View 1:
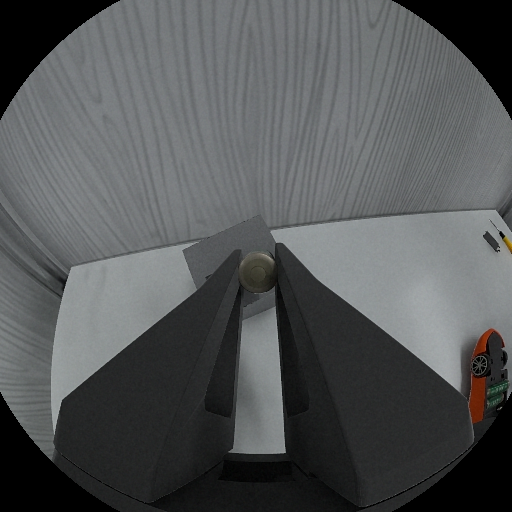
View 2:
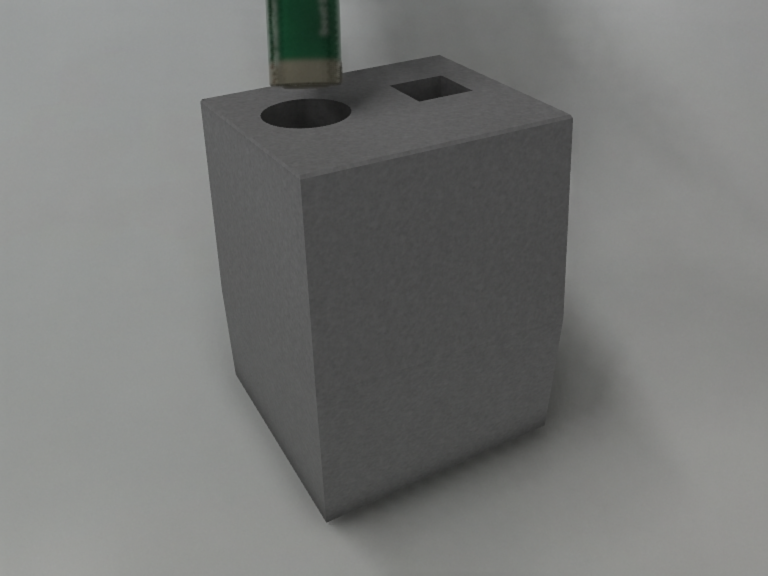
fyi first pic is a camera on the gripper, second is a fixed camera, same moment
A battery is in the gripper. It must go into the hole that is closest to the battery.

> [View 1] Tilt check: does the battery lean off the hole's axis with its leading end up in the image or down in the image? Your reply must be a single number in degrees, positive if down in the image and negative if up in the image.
-20
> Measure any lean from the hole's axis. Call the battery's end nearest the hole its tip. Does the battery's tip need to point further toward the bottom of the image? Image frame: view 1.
Yes
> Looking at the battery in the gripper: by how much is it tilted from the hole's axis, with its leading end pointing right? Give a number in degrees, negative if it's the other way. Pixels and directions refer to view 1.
+1
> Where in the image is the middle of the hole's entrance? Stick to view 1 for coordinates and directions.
[260, 262]
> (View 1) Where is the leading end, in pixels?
[259, 260]
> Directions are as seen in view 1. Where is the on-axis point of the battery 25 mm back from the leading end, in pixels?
[259, 265]
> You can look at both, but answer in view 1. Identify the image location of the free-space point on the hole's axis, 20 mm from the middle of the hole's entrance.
[260, 253]
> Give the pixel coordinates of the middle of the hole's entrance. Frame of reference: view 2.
[306, 113]
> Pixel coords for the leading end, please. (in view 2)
[306, 88]
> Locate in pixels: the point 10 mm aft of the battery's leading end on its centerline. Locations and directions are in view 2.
[304, 34]
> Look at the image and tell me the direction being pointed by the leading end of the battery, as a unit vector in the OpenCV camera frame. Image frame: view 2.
[0.03, 0.99, 0.14]
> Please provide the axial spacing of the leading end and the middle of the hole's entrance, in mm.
5.0
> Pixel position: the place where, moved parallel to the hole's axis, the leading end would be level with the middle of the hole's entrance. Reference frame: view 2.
[308, 113]
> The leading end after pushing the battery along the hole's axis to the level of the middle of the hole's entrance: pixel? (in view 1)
[259, 262]
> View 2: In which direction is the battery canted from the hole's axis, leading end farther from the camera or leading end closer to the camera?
closer
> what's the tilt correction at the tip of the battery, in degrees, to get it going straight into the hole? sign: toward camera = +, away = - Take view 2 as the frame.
-19°
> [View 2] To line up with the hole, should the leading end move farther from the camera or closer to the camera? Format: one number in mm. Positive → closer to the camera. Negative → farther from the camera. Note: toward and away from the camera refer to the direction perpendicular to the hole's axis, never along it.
-0.1
